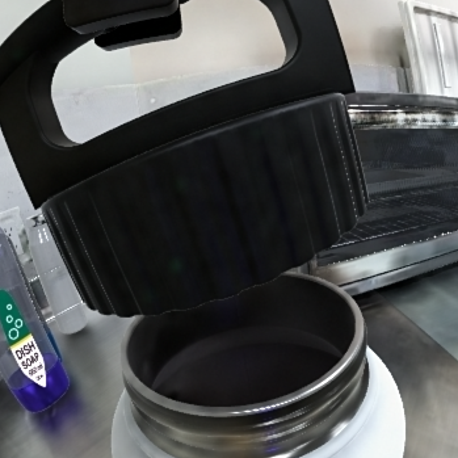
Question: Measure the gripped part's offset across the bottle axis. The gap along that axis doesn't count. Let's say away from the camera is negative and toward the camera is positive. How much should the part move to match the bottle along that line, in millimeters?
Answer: +6.0 mm
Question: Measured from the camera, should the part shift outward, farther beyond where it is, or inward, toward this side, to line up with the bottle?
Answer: Inward
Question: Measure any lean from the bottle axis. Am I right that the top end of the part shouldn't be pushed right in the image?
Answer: No
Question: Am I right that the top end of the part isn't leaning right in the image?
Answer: Yes
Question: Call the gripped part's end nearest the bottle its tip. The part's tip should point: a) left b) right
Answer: a
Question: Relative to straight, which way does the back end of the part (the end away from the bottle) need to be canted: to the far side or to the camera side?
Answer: Far side
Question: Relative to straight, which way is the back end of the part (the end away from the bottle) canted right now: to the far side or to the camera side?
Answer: Camera side
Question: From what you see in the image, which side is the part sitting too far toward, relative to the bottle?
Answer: The left
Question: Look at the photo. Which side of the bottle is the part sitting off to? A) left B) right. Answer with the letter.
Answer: A
